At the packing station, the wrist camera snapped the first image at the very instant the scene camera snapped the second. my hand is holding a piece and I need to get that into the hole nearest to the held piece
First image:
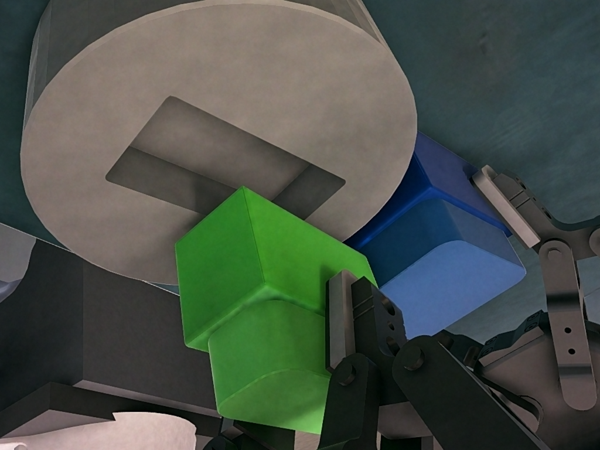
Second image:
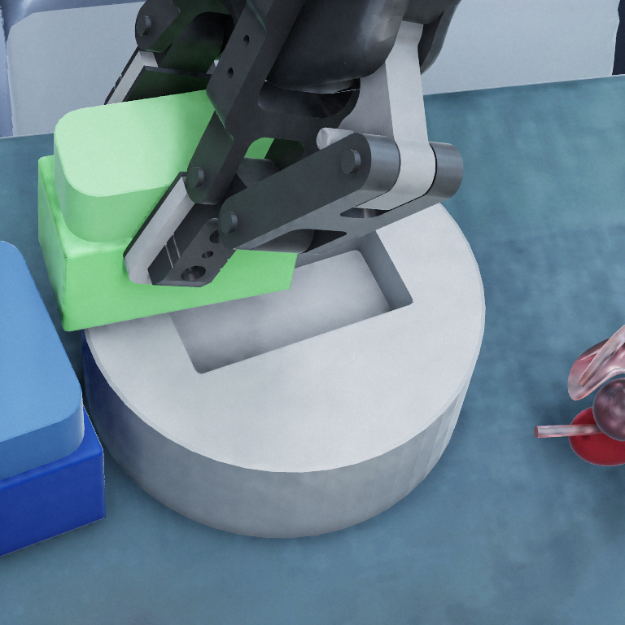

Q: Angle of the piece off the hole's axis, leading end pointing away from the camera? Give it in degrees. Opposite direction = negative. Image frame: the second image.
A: +1
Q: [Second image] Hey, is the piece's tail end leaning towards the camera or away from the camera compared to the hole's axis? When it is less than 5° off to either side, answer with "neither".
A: neither
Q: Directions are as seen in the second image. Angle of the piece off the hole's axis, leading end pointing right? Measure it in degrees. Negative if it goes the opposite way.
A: -3
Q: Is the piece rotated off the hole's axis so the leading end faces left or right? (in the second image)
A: left
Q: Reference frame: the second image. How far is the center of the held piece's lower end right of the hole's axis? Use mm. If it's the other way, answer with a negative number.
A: -34.0
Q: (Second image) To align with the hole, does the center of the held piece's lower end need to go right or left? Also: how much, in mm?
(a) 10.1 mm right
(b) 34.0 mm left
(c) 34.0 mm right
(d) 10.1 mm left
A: c
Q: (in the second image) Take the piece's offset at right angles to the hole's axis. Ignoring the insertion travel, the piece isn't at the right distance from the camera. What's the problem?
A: It's too far from the camera.
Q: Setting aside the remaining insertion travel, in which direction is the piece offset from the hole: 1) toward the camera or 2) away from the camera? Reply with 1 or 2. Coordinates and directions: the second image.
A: 2
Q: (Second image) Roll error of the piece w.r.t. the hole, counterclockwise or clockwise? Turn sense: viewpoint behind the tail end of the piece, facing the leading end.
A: clockwise
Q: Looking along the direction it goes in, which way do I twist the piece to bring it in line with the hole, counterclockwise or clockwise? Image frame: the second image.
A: Twist it 7° counterclockwise.
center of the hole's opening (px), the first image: (235, 180)
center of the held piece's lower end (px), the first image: (277, 250)
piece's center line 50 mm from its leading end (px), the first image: (313, 385)
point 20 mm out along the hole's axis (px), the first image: (246, 232)
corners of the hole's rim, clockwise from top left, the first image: (169, 93), (348, 181), (280, 241), (102, 179)
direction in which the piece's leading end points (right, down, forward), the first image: [-0.23, -0.74, 0.63]
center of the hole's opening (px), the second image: (284, 290)
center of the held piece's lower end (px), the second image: (164, 264)
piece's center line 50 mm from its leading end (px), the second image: (175, 154)
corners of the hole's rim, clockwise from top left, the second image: (152, 277), (365, 211), (415, 303), (197, 375)
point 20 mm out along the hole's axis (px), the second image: (289, 249)
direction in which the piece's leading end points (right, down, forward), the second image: [-0.13, 0.53, 0.84]
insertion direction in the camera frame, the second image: [-0.09, 0.55, 0.83]
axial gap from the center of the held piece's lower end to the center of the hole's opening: 5.5 mm
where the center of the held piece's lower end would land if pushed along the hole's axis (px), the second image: (164, 275)
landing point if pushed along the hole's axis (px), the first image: (274, 237)
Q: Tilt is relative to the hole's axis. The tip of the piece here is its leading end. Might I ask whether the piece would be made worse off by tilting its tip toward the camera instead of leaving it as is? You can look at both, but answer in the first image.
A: No
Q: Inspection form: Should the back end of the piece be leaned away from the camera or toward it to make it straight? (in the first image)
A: The back end should be leaned 3° away from the camera.
